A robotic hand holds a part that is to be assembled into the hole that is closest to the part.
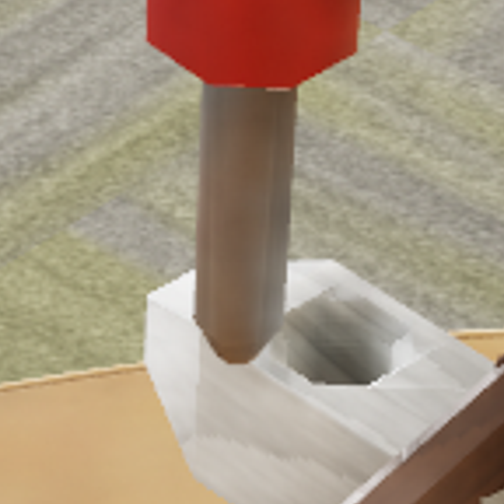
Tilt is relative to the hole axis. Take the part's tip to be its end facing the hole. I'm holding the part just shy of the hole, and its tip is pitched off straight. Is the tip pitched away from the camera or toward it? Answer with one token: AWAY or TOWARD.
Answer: AWAY

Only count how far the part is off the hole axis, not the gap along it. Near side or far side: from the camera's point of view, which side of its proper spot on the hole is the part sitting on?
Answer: Near side

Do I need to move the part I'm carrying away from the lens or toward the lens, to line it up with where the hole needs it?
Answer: I need to move it away from the lens.

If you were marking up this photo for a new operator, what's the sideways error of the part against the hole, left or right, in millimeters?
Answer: Left, 6.9 mm

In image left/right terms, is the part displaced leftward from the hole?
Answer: Yes
